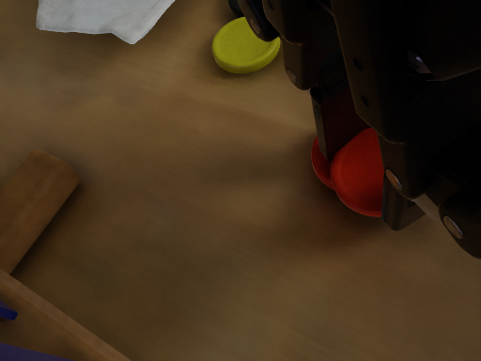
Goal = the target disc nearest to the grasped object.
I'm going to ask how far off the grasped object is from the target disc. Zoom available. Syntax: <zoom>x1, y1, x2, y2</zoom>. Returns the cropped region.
<zoom>251, 70, 481, 300</zoom>
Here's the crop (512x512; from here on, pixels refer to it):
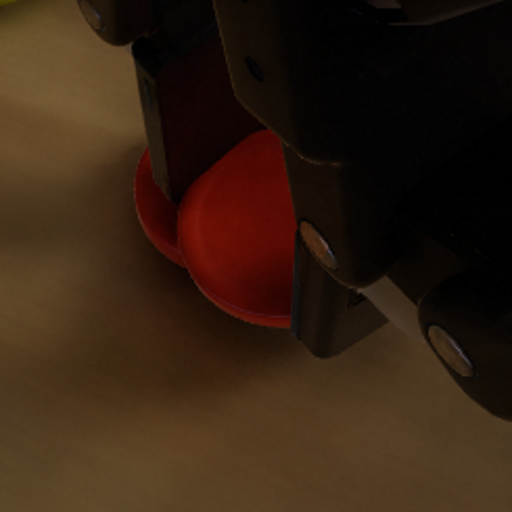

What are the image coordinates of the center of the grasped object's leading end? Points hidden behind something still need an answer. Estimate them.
[284, 231]

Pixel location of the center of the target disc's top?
[229, 179]

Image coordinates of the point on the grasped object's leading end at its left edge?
[182, 233]

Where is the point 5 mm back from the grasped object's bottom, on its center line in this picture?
[280, 219]

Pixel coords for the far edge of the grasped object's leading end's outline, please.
[285, 141]

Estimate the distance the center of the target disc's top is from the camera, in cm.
17.1 cm

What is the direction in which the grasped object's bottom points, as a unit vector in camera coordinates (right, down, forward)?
[0.37, 0.37, 0.85]

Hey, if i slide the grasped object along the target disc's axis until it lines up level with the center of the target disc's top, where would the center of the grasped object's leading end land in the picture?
[283, 241]

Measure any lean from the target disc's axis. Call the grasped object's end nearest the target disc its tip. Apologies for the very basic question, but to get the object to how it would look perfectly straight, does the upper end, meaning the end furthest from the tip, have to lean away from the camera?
Yes

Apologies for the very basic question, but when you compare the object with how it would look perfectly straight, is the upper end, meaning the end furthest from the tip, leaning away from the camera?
No

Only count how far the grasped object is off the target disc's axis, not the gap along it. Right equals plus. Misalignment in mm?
9 mm

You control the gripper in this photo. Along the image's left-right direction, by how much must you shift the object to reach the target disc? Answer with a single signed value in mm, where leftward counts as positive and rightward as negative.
+9 mm

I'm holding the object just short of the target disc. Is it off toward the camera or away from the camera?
It's off toward the camera.

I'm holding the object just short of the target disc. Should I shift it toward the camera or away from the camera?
I should shift it away from the camera.
